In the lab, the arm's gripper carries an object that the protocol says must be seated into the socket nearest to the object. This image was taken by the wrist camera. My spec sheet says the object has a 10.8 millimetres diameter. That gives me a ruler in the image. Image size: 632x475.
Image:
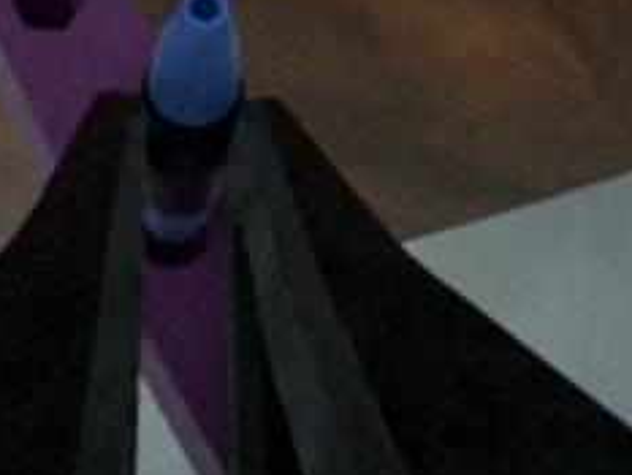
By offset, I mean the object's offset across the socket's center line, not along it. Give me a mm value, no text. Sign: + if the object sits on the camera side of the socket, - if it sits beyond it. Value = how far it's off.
-2.0

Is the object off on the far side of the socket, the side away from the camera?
Yes

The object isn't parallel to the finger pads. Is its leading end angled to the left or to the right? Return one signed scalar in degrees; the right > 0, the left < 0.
0

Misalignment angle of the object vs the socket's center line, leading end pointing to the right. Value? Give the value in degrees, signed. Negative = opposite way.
0

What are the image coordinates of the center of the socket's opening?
(170, 226)

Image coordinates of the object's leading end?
(173, 211)

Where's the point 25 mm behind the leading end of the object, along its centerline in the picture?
(184, 139)

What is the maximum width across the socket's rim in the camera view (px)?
86

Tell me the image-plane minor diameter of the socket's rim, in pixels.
81

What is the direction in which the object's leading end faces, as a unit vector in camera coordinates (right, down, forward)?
[-0.08, 0.51, 0.86]

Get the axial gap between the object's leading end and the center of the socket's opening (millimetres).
0.4

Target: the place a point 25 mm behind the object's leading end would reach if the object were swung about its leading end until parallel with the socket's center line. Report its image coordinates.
(183, 141)
